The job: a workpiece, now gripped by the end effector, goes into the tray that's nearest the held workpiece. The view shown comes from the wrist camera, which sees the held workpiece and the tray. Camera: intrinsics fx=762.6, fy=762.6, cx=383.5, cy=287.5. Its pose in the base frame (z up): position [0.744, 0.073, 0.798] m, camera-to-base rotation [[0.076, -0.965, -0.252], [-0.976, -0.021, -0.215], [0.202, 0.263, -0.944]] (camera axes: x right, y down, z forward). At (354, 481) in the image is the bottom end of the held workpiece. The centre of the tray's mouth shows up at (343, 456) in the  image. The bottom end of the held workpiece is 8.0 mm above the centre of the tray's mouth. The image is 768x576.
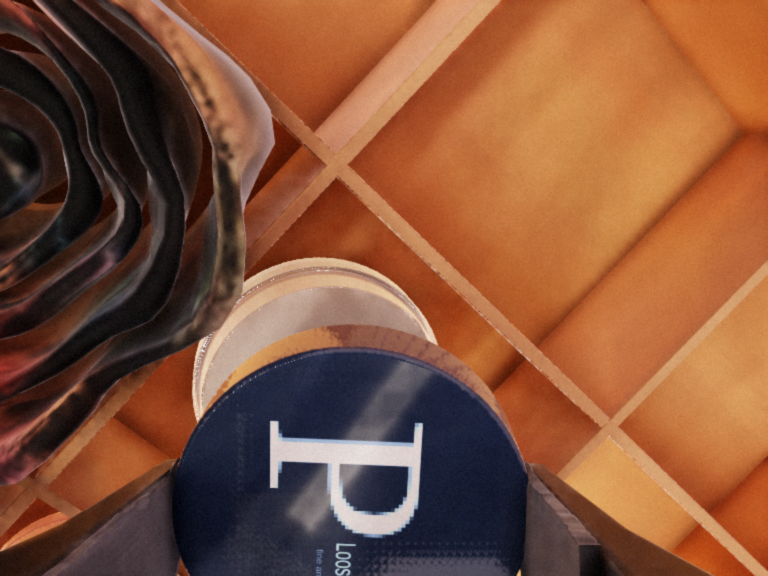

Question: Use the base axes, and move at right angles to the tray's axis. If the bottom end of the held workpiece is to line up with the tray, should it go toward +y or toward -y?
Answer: +y

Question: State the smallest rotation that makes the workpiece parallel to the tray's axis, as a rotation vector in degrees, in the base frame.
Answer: [12, -1, 0]

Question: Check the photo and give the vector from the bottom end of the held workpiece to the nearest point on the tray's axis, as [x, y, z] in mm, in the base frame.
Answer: [1.2, 1.1, 0.0]

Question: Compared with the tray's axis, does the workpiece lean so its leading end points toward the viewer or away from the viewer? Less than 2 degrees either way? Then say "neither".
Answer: Away

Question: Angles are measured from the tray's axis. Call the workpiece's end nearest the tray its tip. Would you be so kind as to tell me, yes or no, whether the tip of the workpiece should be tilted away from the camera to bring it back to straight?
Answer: No

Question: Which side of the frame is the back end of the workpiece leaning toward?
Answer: Left

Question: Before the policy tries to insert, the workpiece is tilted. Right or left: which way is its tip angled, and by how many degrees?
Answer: Right, 11 degrees

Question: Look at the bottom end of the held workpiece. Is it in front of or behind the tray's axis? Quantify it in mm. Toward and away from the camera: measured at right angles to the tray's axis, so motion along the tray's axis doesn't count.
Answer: Behind, 1.5 mm

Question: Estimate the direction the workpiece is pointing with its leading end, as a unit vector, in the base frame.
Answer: [-0.01, -0.21, -0.98]

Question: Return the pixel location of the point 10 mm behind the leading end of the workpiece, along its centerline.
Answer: (352, 508)

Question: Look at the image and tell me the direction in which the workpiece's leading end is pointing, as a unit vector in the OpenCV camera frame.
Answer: [0.01, -0.24, 0.97]

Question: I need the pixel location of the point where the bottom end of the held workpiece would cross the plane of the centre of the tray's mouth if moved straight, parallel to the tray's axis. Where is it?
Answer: (348, 461)

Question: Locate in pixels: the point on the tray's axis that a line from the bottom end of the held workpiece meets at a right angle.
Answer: (350, 476)

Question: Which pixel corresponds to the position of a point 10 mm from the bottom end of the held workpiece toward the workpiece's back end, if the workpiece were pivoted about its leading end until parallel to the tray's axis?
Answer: (364, 508)
